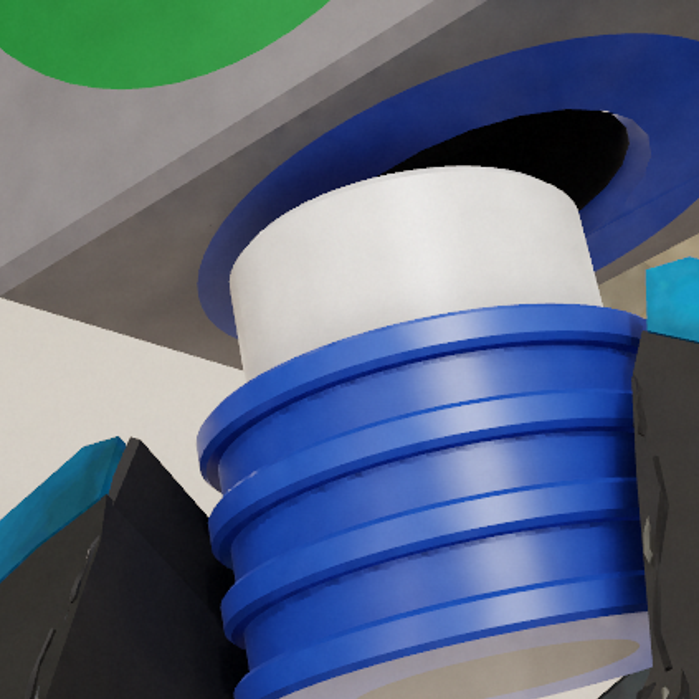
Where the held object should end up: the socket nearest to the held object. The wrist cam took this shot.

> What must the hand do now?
Tilt the held object's tail end 8 deg right, pivoting on its leading end. Move the held object 8 mm right and 12 mm away from the camera. Then slide it straight in.

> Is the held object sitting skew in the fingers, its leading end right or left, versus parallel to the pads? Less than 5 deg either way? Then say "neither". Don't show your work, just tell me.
neither

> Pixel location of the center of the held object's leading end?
(404,249)

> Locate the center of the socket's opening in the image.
(479,215)

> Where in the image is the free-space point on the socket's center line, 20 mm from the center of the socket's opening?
(552,394)

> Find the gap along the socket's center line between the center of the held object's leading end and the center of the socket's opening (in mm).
6 mm

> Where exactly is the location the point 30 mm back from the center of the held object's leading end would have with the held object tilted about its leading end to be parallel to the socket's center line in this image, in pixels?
(520,557)

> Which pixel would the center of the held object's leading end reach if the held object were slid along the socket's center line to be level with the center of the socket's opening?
(383,194)
